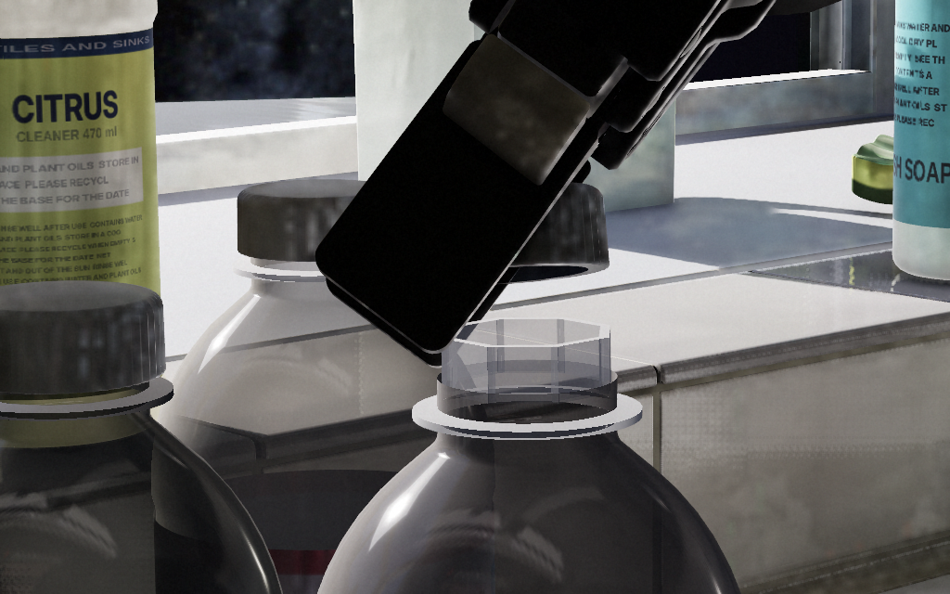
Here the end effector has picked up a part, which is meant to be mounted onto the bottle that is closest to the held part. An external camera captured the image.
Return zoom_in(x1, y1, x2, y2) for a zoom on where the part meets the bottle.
zoom_in(320, 50, 740, 470)
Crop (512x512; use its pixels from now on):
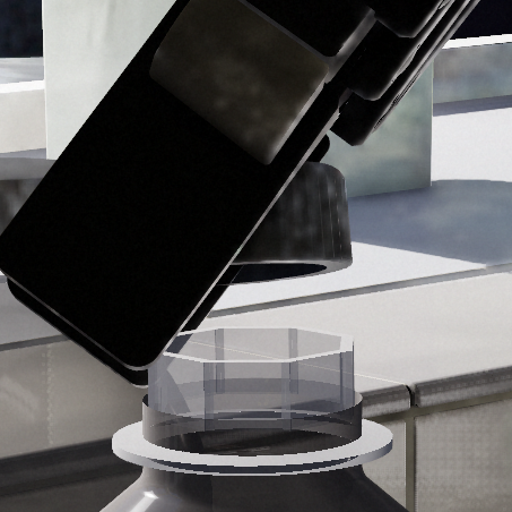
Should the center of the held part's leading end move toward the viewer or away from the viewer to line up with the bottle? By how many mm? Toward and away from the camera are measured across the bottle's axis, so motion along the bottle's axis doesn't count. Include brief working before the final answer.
Lower end at (222, 275), bottle at (251, 342)
Gap along the axis ≈ 7.1 mm
Pushed straight on, it lands at (222, 337)
Its miss has a component of 6.1 px away from the viewer
Scale that way ≈ 1.56 px/mm
Offset = 6.1 / 1.56 = 3.9 mm
So: toward, 3.9 mm
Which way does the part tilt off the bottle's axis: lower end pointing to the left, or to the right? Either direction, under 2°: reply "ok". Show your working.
Lower end at (222, 275)
10 mm back along its center line: (215, 188)
If it were straight, that would be at (221, 188)
The difference has a component of 5.7 px to the left
At about 8.77 px/mm, that's 5.7 / 8.77 = 0.6 mm
Its top leans asin(0.6 / 10) = 3° that way, so its lower end points to the right
So: right
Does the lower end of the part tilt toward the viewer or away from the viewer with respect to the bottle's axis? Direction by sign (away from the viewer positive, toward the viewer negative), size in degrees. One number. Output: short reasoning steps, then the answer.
If it were straight, the part would be seen about 81° from end-on
It's seen about 95° from end-on
Its top leans 95 - 81 = 14° away from the viewer, so its lower end points toward the viewer
So: -14
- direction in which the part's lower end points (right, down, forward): [0.07, 0.99, -0.08]
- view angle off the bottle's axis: 80°
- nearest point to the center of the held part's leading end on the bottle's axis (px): (251, 280)
